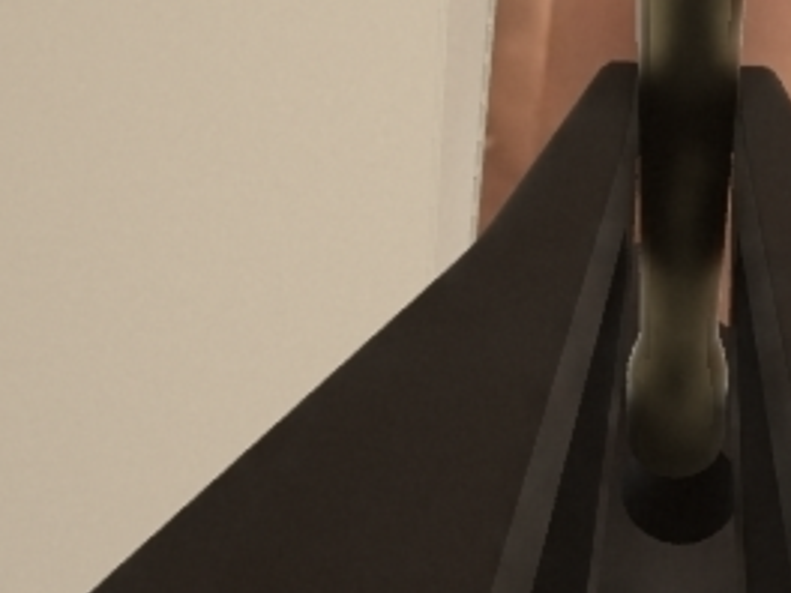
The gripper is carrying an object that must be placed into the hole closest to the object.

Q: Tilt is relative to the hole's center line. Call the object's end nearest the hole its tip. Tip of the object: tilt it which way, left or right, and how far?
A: 2° to the left
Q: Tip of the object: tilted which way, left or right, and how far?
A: 2° to the right
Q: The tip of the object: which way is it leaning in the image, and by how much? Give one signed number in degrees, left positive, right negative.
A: -2°
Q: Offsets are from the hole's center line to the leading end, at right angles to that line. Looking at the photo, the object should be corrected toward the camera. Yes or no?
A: Yes
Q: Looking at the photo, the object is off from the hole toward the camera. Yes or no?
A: No
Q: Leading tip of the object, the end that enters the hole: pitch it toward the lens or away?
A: Away
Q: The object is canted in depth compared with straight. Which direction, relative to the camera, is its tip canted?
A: Toward the camera
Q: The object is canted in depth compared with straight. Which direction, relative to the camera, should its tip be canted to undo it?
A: Away from the camera
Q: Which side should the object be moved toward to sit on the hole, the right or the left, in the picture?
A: right
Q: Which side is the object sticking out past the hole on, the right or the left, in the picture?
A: left
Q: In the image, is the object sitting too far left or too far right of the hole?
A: Left
